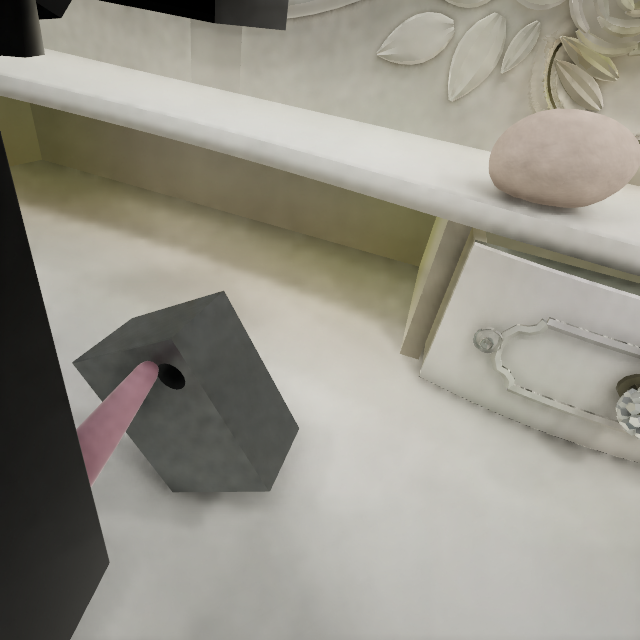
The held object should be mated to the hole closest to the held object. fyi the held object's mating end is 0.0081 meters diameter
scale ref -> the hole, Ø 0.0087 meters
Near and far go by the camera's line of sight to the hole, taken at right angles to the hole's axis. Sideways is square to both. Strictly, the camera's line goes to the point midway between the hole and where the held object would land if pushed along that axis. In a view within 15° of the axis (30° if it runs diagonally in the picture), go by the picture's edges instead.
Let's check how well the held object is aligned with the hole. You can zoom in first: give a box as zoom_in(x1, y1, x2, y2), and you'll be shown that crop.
zoom_in(20, 280, 240, 500)
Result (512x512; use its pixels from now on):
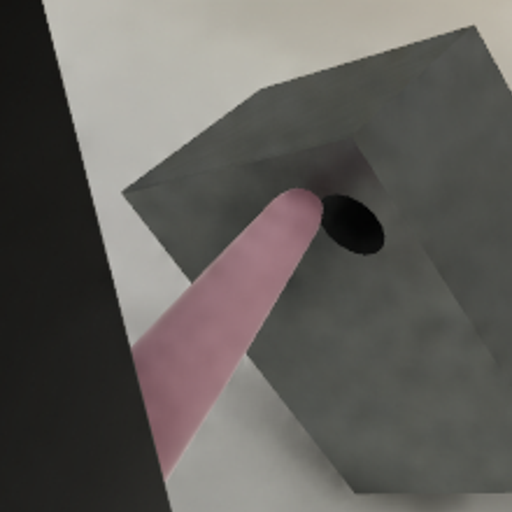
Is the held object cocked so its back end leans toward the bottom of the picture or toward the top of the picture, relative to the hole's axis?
Down
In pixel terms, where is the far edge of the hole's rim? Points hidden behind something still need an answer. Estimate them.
(333, 241)
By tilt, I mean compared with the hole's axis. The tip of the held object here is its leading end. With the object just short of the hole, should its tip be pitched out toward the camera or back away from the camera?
Out toward the camera
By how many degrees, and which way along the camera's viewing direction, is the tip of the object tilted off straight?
8° away from the camera
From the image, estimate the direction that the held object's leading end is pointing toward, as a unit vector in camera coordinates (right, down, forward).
[0.11, -0.51, 0.85]
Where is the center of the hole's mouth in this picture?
(350, 225)
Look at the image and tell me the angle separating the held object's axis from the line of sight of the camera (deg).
47°
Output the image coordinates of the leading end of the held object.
(307, 199)
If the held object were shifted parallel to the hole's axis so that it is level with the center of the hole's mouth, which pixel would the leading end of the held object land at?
(314, 192)
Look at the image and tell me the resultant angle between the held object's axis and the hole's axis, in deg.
11°
